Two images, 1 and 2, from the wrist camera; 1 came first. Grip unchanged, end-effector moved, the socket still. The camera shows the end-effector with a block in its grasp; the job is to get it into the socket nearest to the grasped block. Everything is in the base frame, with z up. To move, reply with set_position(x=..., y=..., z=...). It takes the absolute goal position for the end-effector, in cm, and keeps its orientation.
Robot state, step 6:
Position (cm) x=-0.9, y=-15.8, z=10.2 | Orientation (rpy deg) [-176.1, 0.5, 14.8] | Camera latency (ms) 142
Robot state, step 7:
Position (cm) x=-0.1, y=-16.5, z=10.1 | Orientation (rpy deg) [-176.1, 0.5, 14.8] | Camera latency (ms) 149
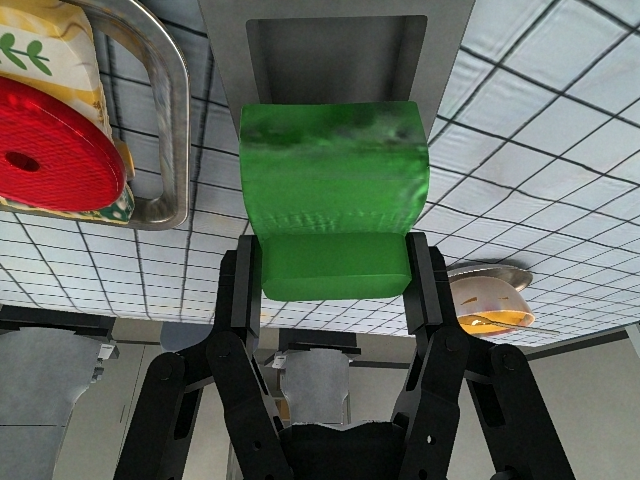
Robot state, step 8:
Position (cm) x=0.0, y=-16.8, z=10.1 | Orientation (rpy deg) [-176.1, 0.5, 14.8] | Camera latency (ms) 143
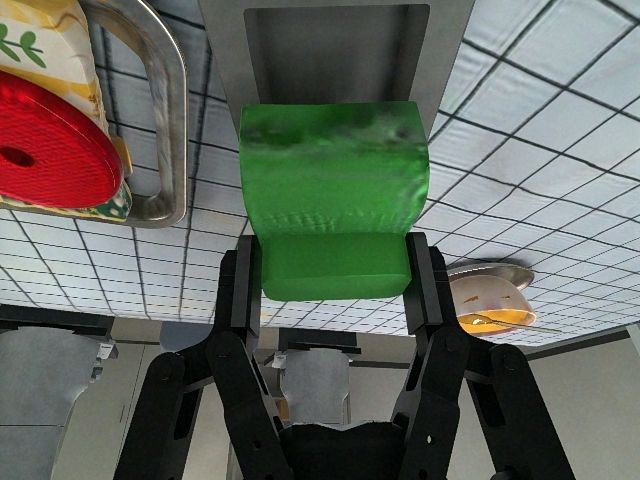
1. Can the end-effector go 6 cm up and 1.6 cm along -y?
set_position(x=0.0, y=-18.4, z=16.1)
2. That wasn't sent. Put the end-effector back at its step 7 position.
set_position(x=-0.1, y=-16.5, z=10.1)
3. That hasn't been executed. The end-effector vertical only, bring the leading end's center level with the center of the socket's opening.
set_position(x=0.0, y=-16.8, z=7.6)
